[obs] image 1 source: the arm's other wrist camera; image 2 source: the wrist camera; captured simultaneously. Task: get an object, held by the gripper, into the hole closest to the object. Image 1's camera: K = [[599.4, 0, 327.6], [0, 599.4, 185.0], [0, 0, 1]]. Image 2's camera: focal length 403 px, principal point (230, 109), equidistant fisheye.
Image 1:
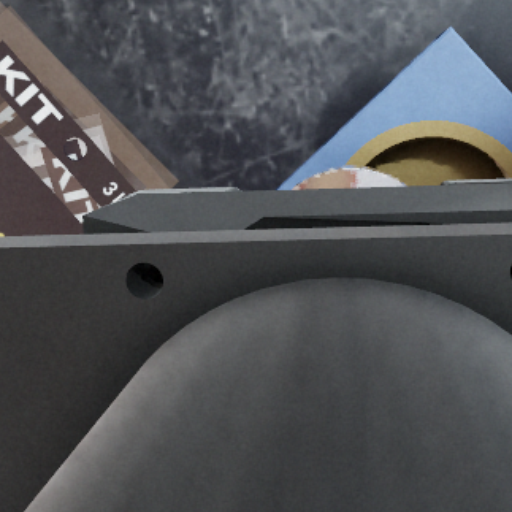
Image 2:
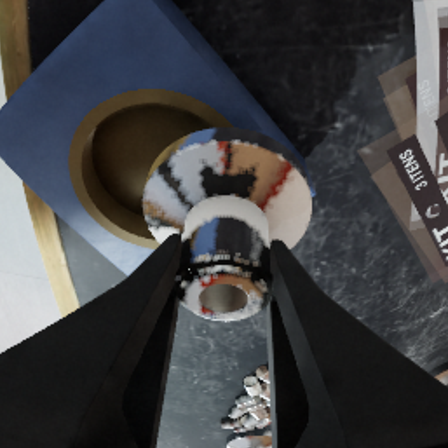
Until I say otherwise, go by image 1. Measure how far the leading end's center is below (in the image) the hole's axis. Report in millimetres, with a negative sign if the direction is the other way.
4.8
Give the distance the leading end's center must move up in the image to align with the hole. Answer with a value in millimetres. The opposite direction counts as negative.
4.8
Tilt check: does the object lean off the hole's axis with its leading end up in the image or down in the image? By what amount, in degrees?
5 deg down
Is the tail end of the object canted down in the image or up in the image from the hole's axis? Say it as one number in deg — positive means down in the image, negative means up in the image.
-5
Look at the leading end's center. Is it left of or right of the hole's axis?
left
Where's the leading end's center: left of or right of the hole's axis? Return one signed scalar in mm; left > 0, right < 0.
26.8
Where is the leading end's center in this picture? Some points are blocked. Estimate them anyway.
(351, 253)
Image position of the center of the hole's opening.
(431, 226)
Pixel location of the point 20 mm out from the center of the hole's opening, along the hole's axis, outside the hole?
(437, 242)
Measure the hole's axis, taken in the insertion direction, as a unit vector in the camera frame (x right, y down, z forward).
[0.08, -0.17, 0.98]
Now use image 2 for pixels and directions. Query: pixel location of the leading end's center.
(227, 199)
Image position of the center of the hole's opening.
(157, 178)
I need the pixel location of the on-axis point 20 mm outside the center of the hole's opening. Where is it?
(149, 208)
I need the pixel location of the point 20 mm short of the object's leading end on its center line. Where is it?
(225, 239)
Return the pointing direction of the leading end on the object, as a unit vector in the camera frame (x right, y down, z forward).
[0.02, -0.44, 0.90]
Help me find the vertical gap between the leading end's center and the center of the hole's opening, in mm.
17.8
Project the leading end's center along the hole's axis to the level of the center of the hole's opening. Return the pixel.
(227, 173)
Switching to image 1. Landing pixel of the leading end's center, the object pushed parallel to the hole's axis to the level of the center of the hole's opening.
(353, 239)
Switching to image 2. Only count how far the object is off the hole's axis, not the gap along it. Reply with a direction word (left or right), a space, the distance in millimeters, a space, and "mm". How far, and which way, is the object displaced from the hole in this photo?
right 26.3 mm
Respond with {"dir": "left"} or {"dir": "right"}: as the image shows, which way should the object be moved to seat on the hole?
{"dir": "left"}
